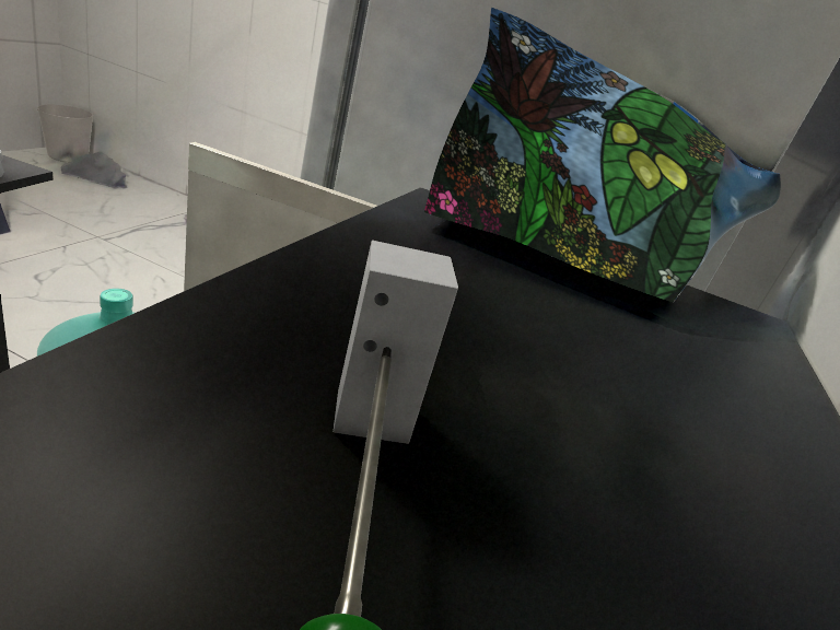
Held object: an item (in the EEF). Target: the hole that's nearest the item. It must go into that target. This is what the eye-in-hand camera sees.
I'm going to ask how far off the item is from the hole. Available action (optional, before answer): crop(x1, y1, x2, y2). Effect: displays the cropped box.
crop(320, 290, 430, 400)
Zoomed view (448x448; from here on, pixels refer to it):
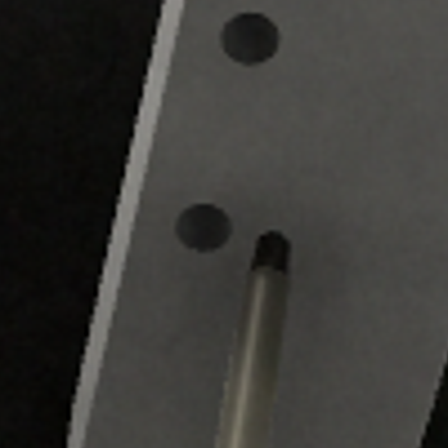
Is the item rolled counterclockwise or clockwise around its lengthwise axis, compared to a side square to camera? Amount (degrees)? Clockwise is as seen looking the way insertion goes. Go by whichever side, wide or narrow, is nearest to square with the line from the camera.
Hard to tell from this view: somewhere between 22° clockwise and 7° counterclockwise. I'd look again from closer, or from another side.
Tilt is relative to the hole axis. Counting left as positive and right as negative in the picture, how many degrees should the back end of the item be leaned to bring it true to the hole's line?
-4°
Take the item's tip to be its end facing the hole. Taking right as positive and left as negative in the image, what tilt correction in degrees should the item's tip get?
-4°
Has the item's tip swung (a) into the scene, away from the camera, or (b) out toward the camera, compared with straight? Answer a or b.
a
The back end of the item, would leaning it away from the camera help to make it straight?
Yes
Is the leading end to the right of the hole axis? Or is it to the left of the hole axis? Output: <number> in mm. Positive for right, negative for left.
9
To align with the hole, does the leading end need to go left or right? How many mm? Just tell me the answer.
left, 9 mm
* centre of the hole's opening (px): (203,227)
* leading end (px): (274,234)
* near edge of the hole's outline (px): (203,203)
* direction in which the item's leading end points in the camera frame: [0.02, -0.41, 0.91]
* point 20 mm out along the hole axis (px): (198,322)
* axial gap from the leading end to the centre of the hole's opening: 2 mm
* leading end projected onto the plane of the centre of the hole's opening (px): (274,224)
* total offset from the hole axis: 9 mm
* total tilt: 7°
